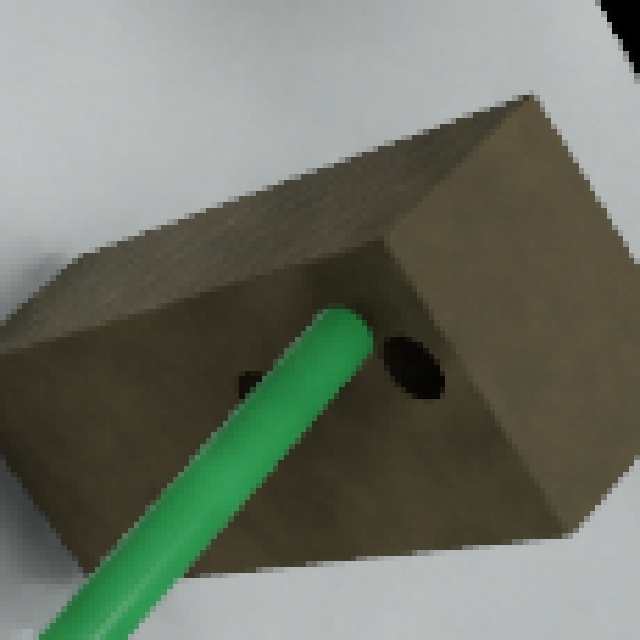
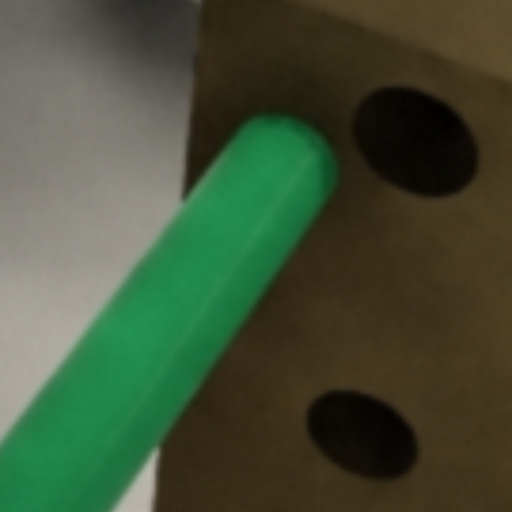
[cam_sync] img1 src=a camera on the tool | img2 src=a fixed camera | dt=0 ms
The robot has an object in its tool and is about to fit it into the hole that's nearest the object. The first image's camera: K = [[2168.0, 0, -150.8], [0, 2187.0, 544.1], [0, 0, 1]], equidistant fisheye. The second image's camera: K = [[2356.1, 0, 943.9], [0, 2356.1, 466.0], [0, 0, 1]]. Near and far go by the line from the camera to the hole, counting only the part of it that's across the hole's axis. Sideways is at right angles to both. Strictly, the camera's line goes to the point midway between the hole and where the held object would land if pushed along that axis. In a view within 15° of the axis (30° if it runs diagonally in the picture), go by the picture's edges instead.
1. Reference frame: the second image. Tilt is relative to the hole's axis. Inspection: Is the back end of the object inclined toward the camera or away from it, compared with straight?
The back end is inclined 6° toward the camera.

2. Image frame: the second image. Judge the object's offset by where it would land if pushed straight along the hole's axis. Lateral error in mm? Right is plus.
-6.9 mm

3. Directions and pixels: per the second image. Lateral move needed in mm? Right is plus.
6.9 mm

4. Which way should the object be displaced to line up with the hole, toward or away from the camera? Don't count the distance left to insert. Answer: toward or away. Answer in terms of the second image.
toward

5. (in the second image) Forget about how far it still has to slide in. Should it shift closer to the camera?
Yes
